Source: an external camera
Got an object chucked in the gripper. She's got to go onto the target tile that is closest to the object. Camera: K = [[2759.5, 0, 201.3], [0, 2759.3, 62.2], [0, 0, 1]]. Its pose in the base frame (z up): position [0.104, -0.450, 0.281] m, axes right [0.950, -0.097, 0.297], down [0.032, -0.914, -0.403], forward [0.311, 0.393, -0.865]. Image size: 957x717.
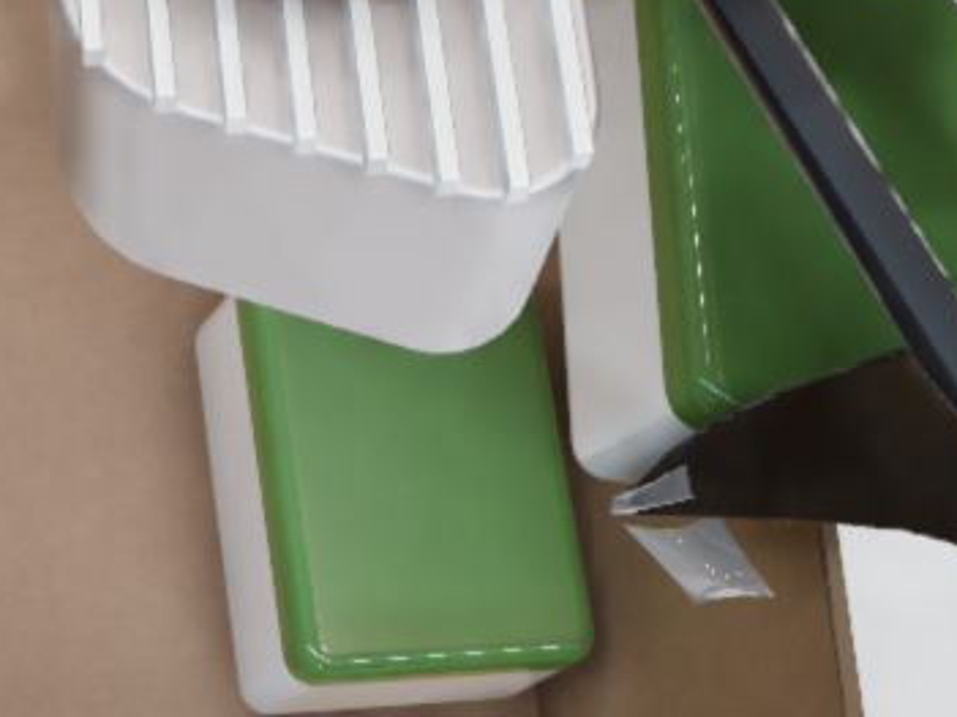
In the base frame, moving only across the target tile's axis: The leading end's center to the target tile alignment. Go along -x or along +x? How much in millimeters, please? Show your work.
Move right ≈ -9.7 mm, along [0.99, -0.10, 0.00]
Move down in the image ≈ 5.1 mm, along [-0.10, -0.99, 0.00]
x: -9.7 × 0.99 + 5.1 × -0.1 = -10.1 mm
Answer: 10.1 mm -x
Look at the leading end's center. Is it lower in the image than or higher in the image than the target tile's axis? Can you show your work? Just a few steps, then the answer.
Leading end at [704, 270], target tile at [425, 454]
Gap along the axis ≈ 45.2 mm
Pushed straight on, it lands at [509, 415]
Its miss has a component of 47.3 px up in the image
Scale that way ≈ 9.25 px/mm
Offset = 47.3 / 9.25 = 5.1 mm
Answer: higher
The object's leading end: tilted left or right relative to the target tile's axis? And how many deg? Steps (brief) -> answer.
Leading end at [704, 270]
10 mm back along its center line: [767, 232]
If it were straight, that would be at [756, 231]
The difference has a component of 11.7 px right
At about 10.32 px/mm, that's 11.7 / 10.32 = 1.1 mm
Its back end leans asin(1.1 / 10) = 6° that way, so its leading end points left
Answer: 6 degrees left
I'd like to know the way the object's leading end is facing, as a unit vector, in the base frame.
[-0.11, 0.00, -0.99]
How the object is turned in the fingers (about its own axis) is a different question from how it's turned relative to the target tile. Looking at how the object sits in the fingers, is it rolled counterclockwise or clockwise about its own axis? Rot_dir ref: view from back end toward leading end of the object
clockwise
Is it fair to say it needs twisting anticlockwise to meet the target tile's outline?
Yes
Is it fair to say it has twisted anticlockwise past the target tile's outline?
No
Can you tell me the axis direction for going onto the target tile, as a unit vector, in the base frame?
[0.00, 0.00, -1.00]
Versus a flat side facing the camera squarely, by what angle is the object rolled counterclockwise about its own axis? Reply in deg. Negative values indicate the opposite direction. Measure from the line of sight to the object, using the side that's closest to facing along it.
-34
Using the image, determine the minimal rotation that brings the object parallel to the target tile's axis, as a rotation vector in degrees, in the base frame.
[0, -7, 0]
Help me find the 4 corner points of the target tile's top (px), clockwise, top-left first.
[250, 257], [533, 255], [603, 655], [305, 673]
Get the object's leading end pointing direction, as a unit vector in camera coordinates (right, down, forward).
[-0.40, 0.40, 0.83]
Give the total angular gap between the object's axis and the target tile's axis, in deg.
7
